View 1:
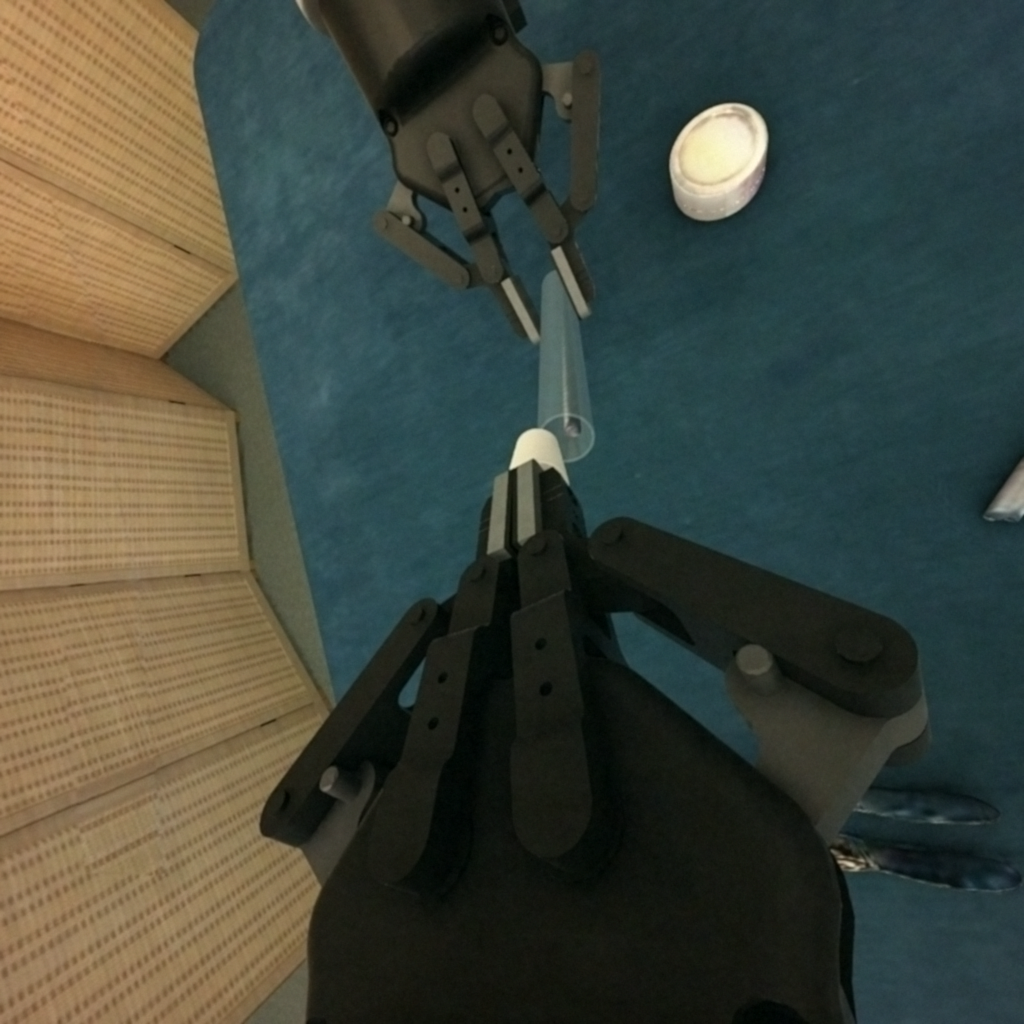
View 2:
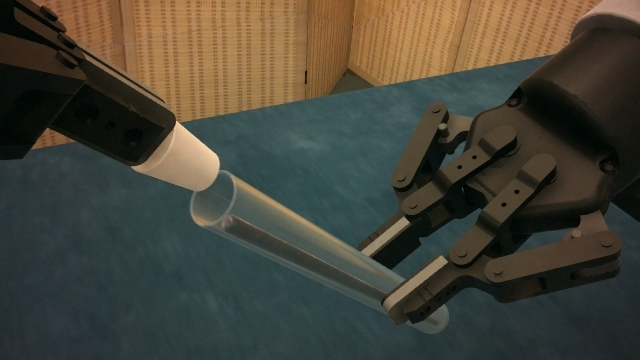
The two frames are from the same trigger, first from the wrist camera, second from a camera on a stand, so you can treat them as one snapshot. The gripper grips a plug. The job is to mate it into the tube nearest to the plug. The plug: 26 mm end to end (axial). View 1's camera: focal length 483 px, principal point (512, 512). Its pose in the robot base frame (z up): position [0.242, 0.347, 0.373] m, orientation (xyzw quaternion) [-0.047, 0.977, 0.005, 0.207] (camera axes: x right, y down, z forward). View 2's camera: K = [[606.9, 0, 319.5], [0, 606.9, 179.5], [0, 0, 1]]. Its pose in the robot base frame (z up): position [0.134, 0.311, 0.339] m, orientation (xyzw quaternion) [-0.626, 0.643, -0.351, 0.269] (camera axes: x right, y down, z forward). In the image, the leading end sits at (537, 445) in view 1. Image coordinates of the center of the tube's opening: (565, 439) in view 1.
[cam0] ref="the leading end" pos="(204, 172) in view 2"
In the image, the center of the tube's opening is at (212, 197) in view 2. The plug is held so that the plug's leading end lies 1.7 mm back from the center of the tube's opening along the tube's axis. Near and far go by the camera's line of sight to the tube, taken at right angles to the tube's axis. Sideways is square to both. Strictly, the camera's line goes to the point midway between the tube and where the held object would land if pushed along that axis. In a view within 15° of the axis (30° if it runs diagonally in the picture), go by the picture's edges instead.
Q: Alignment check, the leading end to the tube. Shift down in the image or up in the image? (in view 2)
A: down

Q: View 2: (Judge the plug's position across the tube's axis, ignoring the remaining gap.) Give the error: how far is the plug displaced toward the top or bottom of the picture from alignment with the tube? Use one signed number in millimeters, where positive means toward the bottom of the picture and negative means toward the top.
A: -6 mm

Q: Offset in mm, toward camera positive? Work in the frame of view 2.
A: -8 mm

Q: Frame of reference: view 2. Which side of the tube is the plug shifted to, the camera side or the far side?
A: The far side, 8 mm.
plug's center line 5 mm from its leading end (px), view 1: (537, 453)
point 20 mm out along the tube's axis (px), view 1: (567, 470)
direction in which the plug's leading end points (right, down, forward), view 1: [0.04, -0.64, 0.76]
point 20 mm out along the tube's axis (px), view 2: (170, 175)
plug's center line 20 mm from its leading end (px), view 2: (163, 148)
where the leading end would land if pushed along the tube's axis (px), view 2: (207, 174)
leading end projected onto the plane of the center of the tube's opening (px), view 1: (537, 443)
